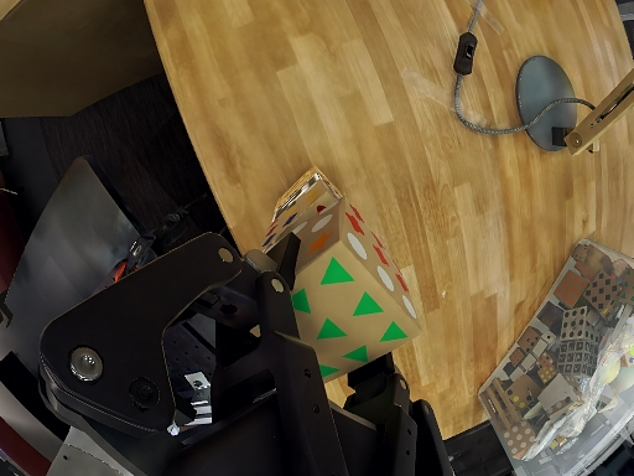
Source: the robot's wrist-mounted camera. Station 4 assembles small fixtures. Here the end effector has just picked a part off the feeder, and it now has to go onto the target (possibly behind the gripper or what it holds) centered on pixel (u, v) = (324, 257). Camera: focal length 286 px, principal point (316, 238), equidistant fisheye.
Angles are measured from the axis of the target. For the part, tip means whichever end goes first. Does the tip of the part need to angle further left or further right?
Further left
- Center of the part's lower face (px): (332, 260)
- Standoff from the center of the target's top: 8 mm
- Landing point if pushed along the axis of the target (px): (331, 255)
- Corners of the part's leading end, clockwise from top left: (263, 250), (343, 193), (400, 269), (323, 313)
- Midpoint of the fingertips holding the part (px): (326, 287)
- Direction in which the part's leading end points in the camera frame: [0.06, -0.43, 0.90]
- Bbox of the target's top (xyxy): [256, 189, 389, 314]
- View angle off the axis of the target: 23.5°

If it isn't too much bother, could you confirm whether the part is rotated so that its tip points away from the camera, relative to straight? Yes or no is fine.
No

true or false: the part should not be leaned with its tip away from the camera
false
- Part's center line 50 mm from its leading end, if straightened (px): (346, 309)

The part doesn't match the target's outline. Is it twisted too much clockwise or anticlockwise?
clockwise

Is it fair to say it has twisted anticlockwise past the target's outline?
No
